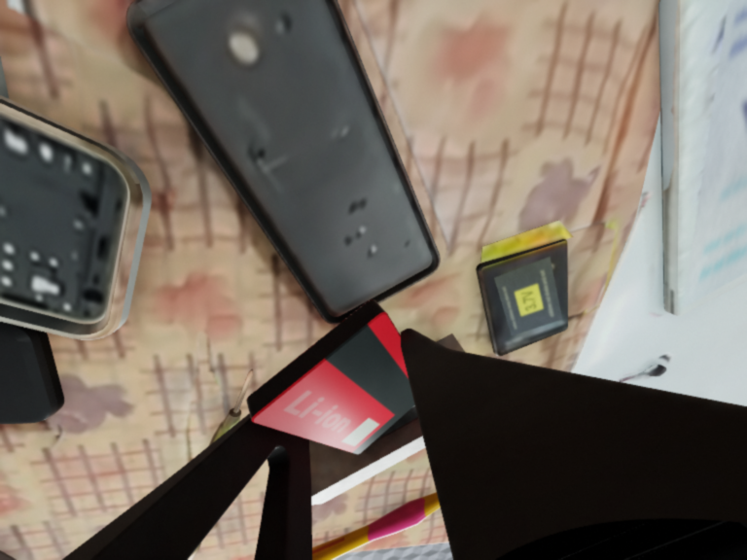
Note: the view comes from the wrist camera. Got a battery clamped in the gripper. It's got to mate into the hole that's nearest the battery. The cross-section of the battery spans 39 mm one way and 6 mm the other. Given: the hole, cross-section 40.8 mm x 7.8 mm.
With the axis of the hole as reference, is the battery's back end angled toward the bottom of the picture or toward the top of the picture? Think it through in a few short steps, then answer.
Leading end at [392, 415]
50 mm back along its center line: [340, 374]
If it were straight, that would be at [343, 380]
The difference has a component of 6.8 px toward the top of the picture
At about 3.76 px/mm, that's 6.8 / 3.76 = 1.8 mm
Its back end leans asin(1.8 / 50) = 2° that way, so its leading end points toward the bottom of the picture
Final answer: up
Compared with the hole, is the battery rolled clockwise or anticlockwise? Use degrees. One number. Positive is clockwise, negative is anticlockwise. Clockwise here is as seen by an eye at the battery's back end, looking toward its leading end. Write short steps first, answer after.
Across its leading end, its midline runs from [354, 448] to [428, 383]
Matched to the hole, that would run from [350, 438] to [434, 392]
So it's rolled about 12° anticlockwise
Final answer: -12
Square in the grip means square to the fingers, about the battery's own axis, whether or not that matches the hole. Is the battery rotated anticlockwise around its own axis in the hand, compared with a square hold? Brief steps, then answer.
Across its leading end, its midline runs from [354, 448] to [428, 383]
Square in the fingers, that would run from [349, 434] to [435, 395]
So it's rolled about 17° anticlockwise
Final answer: yes
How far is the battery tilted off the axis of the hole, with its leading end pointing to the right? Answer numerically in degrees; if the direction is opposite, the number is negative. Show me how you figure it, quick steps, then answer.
Leading end at [392, 415]
50 mm back along its center line: [340, 374]
If it were straight, that would be at [343, 380]
The difference has a component of 3.7 px to the left
At about 3.41 px/mm, that's 3.7 / 3.41 = 1.1 mm
Its back end leans asin(1.1 / 50) = 1° that way, so its leading end points to the right
Final answer: 1
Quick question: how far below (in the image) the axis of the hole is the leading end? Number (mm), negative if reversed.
1.7
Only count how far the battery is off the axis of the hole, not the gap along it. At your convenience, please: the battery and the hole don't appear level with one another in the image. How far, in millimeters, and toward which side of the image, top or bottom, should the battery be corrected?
Toward the top, 1.7 mm
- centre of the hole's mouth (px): [402, 413]
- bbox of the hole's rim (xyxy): [358, 382, 449, 446]
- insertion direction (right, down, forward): [0.32, 0.56, 0.76]
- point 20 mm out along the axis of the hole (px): [390, 403]
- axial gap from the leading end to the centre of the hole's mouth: 7.8 mm
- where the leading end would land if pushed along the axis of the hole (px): [397, 418]
